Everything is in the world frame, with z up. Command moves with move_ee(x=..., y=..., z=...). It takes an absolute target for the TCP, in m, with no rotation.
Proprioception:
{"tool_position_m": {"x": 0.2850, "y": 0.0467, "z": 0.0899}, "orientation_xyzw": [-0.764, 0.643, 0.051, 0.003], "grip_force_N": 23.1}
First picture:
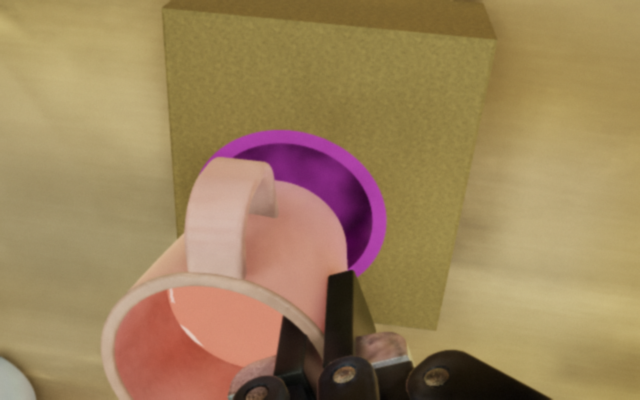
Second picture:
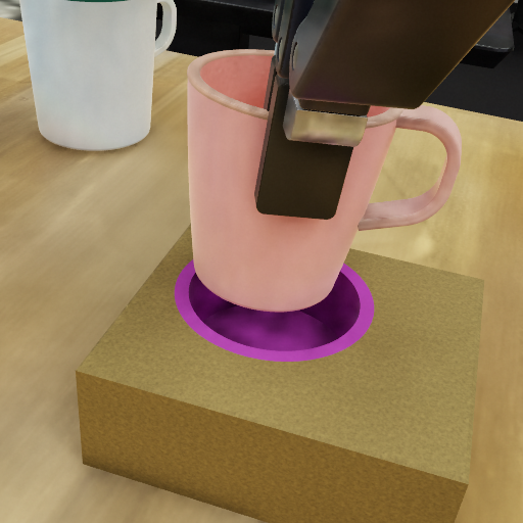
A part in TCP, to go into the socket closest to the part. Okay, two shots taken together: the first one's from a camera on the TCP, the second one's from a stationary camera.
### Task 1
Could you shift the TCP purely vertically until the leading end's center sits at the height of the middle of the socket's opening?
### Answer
move_ee(x=0.2850, y=0.0467, z=0.0843)
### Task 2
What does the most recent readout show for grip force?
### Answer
23.1 N
